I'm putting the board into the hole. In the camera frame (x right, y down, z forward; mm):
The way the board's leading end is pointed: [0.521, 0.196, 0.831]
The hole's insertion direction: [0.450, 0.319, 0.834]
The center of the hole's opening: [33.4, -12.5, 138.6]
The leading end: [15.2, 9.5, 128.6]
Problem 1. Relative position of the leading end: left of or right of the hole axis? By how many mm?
15.5 mm left
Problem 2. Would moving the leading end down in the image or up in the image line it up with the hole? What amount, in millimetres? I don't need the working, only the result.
24.2 mm up
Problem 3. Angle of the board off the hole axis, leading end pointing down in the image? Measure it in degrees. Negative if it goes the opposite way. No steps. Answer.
-7
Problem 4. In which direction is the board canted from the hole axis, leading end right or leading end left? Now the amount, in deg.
5° right
